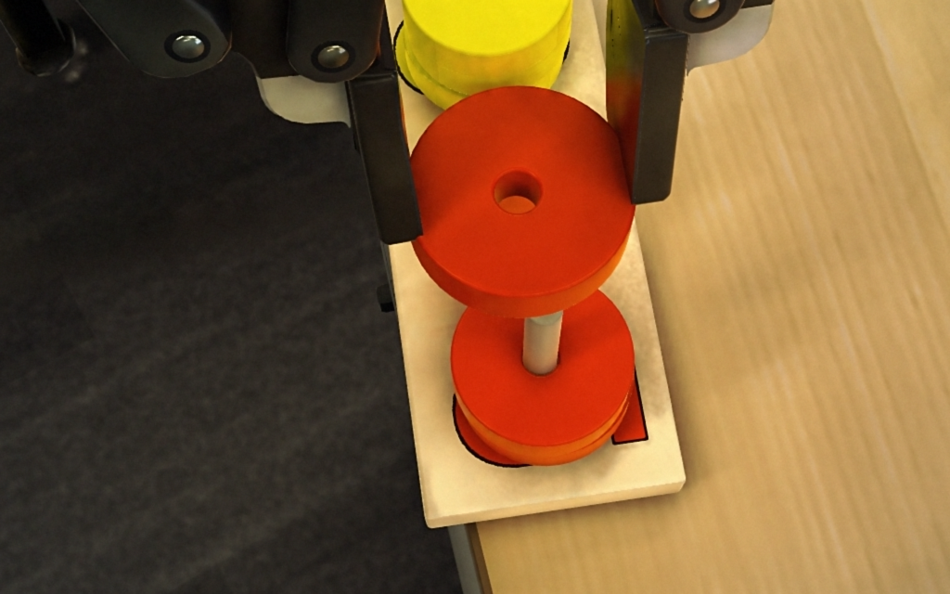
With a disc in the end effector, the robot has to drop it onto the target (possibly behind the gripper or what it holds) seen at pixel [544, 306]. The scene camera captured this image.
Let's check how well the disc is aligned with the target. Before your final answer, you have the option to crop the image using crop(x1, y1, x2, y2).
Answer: crop(340, 100, 650, 410)
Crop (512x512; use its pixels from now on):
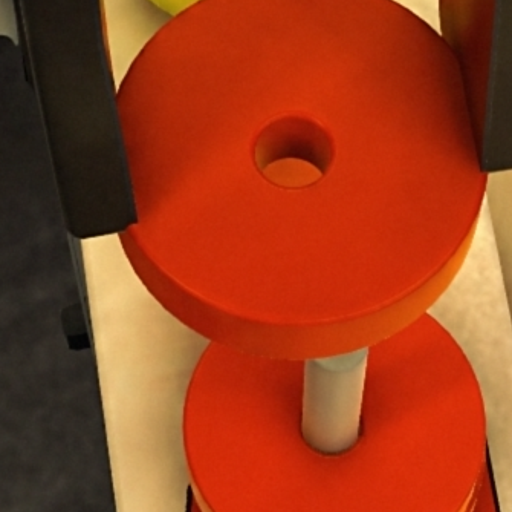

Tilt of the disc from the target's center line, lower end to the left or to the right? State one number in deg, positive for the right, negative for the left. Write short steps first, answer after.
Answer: Lower end at (295, 187)
10 mm back along its center line: (297, 145)
If it were straight, that would be at (297, 147)
The difference has a component of 0.6 px to the right
At about 10.45 px/mm, that's 0.6 / 10.45 = 0.1 mm
Its upper end leans asin(0.1 / 10) = 1° that way, so its lower end points to the left
So: -1

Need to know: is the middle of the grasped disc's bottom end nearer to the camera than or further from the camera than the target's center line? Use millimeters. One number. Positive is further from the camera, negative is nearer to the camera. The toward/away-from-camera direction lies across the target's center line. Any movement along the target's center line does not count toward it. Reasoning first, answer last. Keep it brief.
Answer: Lower end at (295, 187), target at (337, 340)
Gap along the axis ≈ 24.5 mm
Pushed straight on, it lands at (292, 274)
Its miss has a component of 63.5 px further from the camera
Scale that way ≈ 8.65 px/mm
Offset = 63.5 / 8.65 = 7.3 mm
So: 7.3

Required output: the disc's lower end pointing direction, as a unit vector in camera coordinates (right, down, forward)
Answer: [0.01, 0.35, 0.94]

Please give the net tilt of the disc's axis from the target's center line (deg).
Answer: 1
